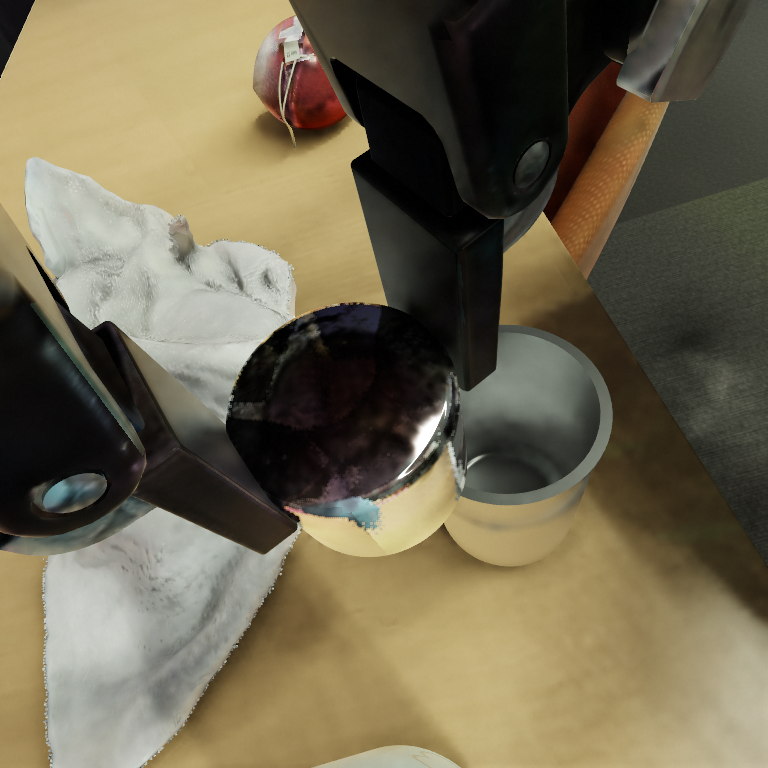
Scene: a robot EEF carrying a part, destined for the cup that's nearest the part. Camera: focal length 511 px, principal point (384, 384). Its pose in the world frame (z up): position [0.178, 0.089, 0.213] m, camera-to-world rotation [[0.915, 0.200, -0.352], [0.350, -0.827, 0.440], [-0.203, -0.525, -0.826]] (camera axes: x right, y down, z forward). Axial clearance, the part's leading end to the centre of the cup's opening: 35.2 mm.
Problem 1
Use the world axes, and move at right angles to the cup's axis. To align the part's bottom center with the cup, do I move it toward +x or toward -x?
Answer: +x
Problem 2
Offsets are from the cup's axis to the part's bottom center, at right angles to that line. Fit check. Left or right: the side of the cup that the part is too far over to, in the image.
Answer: Left
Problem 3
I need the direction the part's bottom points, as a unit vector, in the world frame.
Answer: [-0.05, 0.03, -1.00]
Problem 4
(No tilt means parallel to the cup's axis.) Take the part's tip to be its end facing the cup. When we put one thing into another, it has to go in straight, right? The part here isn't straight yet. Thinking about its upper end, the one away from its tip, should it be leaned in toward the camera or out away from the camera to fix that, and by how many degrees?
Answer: Out away from the camera, 3 degrees.
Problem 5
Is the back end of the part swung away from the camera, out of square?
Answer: No
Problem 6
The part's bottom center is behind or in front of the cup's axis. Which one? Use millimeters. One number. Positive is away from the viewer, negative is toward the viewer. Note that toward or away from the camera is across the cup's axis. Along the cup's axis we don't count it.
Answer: -25.8
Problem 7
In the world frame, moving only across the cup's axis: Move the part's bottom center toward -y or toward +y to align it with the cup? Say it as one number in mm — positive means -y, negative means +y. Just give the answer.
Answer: -37.9
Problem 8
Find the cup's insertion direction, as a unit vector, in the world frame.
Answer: [0.00, 0.00, -1.00]
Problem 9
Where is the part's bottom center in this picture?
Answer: (374, 462)
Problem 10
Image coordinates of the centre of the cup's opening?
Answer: (501, 406)
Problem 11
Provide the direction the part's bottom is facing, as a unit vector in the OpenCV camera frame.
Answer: [0.17, 0.49, 0.85]
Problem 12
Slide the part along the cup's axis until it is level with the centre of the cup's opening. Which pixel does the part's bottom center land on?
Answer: (403, 516)
